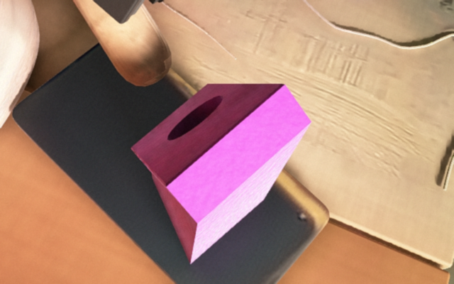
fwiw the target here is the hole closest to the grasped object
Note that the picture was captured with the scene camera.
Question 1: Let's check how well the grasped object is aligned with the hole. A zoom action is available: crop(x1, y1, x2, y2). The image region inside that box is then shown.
crop(70, 30, 230, 190)
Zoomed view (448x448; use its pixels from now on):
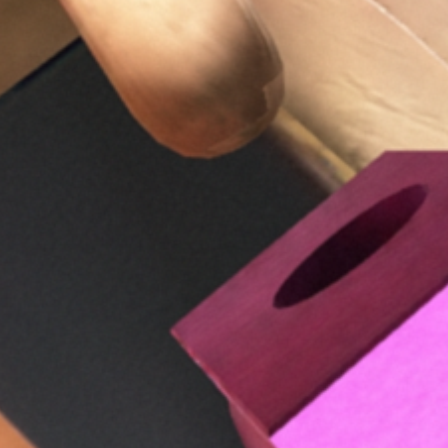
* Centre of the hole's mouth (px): (350,244)
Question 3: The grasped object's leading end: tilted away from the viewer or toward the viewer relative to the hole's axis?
Away
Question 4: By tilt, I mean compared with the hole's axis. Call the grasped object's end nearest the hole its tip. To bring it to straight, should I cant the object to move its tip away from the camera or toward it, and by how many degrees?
Tip toward the camera, 3°
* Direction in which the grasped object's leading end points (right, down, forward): [0.49, 0.81, 0.33]
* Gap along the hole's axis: 2.00 cm
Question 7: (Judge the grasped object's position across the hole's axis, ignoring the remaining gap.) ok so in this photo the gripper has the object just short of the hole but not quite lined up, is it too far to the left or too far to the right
too far to the left
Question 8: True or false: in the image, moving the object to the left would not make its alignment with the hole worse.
False
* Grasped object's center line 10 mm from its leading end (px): (206,79)
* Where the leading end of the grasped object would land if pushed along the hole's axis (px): (330,248)
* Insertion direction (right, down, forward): [0.59, 0.76, 0.28]
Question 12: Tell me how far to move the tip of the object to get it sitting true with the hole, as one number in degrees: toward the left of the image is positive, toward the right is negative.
-6°
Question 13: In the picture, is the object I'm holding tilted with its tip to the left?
Yes
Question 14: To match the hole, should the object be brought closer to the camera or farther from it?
Closer
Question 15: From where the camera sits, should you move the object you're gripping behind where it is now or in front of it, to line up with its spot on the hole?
In front
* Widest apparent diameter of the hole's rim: 197 px
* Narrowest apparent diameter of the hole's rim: 41 px
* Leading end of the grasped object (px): (244,140)
